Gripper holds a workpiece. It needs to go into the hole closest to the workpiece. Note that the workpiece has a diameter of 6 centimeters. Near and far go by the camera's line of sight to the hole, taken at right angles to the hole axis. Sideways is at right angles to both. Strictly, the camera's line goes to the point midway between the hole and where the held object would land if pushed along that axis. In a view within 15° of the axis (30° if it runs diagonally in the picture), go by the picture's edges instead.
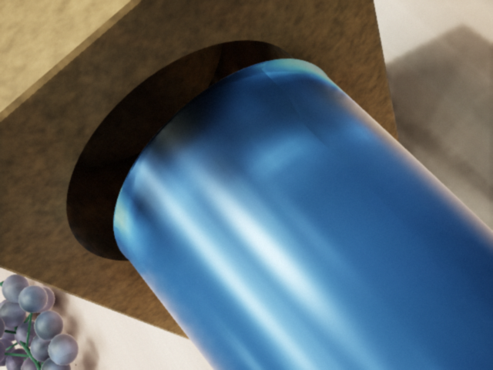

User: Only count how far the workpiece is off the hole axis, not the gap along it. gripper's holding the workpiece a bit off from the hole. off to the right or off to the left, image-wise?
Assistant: to the right
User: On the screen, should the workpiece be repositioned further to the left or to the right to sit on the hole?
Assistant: It should be repositioned further to the left.
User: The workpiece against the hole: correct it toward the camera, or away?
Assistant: toward the camera
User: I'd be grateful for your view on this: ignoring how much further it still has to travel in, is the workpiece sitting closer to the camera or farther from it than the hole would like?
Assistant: farther
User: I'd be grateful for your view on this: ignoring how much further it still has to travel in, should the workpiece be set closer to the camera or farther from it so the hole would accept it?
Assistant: closer
